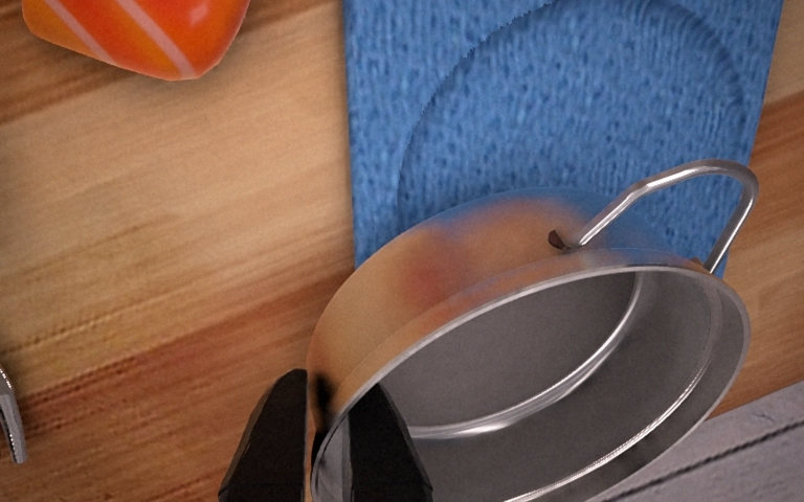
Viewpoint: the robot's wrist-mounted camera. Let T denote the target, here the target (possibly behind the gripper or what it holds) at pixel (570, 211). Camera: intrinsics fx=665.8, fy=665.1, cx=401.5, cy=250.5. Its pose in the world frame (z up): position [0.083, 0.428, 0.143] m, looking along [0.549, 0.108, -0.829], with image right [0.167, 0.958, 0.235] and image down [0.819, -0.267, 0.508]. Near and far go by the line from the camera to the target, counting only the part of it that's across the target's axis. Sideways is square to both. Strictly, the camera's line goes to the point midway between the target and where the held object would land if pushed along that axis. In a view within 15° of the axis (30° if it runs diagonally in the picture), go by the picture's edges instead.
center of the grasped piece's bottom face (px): (485,327)
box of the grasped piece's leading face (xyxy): [308, 183, 647, 431]
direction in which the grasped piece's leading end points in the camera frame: [-0.28, -0.66, 0.69]
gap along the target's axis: 10.9 mm
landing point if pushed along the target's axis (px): (471,302)
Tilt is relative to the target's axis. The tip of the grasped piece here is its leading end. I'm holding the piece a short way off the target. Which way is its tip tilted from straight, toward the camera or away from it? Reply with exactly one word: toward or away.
toward
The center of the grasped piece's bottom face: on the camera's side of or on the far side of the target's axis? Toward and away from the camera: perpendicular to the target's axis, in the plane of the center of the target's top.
far side
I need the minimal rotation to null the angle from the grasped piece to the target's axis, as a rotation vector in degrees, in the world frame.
[1, -12, 0]
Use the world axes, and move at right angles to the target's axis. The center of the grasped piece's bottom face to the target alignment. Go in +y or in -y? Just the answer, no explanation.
+y
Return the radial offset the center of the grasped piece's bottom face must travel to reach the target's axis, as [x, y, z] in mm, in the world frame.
[-19.4, 28.9, 0.0]
